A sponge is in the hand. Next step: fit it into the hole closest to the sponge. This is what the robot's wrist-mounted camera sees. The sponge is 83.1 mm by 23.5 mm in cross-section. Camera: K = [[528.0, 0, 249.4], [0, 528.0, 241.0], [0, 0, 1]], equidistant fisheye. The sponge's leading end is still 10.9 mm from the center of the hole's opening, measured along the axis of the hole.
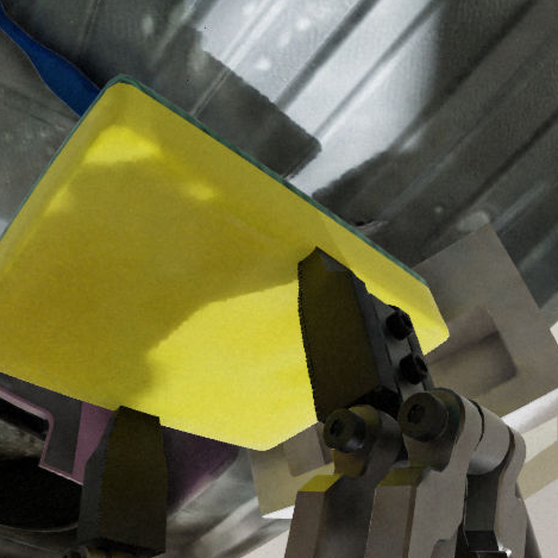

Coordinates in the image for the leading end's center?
(343, 374)

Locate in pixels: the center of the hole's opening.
(386, 396)

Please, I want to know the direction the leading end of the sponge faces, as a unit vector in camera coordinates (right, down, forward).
[0.73, 0.42, 0.54]

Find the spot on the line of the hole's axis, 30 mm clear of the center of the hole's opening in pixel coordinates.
(349, 377)

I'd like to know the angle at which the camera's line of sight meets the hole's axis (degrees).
25

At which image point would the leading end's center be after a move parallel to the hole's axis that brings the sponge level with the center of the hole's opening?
(356, 381)

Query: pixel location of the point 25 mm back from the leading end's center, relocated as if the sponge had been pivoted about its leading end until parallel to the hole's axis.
(306, 355)

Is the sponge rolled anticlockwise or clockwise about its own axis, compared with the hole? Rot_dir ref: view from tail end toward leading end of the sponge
Anticlockwise

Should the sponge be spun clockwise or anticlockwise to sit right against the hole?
clockwise

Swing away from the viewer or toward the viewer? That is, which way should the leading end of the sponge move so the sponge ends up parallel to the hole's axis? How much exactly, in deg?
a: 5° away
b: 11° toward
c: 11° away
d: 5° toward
c

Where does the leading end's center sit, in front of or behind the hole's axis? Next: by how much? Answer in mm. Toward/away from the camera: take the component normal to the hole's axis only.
13.6 mm behind
